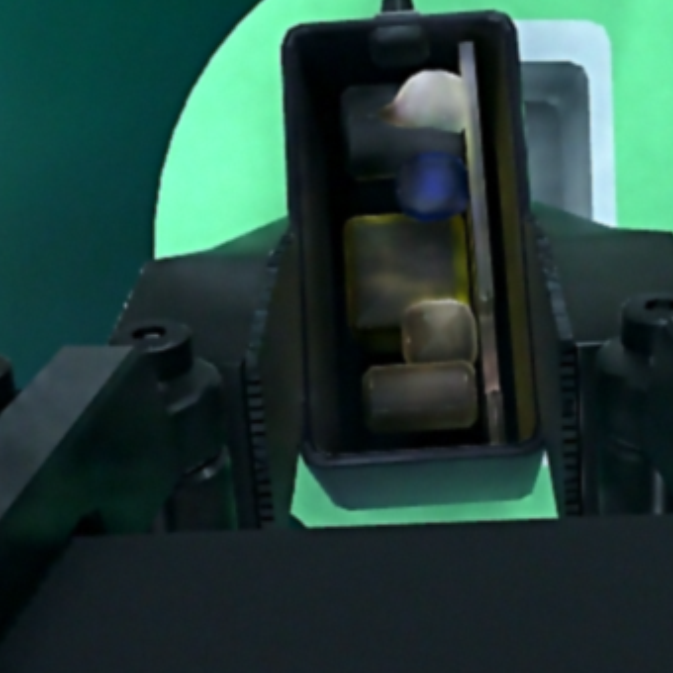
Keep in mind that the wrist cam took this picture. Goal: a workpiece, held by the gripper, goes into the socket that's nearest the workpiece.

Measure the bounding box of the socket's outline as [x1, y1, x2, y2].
[393, 60, 599, 422]
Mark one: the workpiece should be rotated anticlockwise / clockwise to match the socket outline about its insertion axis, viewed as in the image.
clockwise
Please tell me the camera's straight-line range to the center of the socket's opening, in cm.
22.3 cm
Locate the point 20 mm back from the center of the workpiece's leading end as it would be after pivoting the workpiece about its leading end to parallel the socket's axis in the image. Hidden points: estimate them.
[435, 297]
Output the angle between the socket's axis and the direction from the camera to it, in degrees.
11
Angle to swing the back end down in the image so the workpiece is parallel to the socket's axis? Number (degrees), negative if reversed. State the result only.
7
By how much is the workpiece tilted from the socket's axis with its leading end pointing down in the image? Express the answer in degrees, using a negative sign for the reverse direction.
7
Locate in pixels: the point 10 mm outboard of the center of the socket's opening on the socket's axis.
[504, 227]
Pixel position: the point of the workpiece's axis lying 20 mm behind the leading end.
[416, 276]
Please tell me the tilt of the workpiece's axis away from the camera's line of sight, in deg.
13
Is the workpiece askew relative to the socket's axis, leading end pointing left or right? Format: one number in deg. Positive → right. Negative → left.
6
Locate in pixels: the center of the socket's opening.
[494, 238]
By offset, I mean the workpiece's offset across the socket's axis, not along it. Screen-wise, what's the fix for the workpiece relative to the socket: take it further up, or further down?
Take it further up on the screen.
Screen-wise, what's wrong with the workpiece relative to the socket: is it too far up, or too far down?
It's too far down on the screen.
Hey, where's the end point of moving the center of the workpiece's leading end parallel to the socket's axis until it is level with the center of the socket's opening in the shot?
[413, 326]
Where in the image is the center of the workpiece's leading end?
[422, 315]
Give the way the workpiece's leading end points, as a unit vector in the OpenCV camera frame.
[0.04, 0.27, 0.96]
